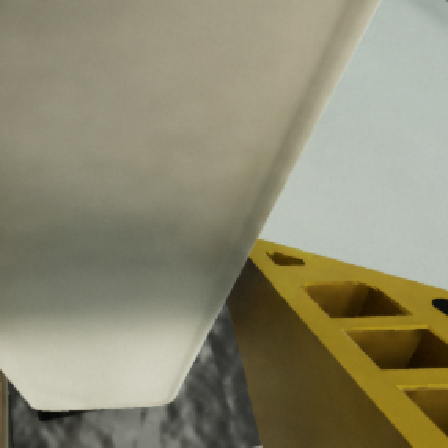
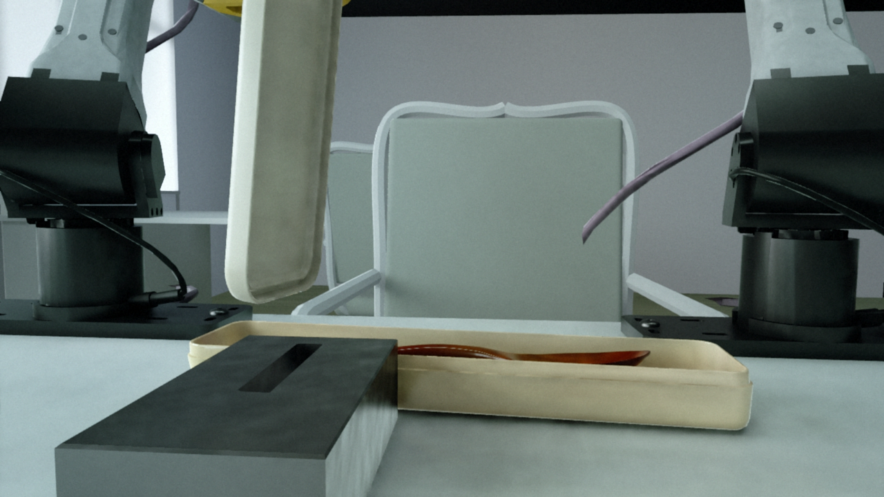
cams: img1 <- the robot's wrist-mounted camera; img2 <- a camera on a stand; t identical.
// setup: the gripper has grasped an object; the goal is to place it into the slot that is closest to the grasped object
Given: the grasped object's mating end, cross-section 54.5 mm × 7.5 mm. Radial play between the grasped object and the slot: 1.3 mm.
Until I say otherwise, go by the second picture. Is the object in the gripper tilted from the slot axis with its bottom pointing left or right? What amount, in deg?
4.9 deg left

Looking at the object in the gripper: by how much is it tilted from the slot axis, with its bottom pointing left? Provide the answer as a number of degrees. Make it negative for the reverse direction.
4.9

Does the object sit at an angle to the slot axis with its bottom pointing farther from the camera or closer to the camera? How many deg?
1.4 deg farther

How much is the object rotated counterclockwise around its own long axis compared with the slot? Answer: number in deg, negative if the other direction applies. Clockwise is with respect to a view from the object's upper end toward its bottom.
-7.4
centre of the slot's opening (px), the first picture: (101, 396)
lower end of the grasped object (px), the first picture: (102, 398)
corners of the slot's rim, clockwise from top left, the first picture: (35, 396), (161, 372), (167, 396), (38, 422)
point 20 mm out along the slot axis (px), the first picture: (100, 391)
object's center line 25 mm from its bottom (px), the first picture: (100, 385)
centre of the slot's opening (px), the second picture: (285, 364)
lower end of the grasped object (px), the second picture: (276, 295)
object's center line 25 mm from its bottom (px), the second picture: (282, 220)
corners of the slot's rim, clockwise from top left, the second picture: (235, 391), (297, 343), (323, 344), (269, 392)
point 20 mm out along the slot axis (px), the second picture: (285, 305)
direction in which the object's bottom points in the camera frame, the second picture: [-0.10, 0.99, 0.08]
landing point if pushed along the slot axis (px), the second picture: (277, 364)
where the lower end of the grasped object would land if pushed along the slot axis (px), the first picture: (102, 403)

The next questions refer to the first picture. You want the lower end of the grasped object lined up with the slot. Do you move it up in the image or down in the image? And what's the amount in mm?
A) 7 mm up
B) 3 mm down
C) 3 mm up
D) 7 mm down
C
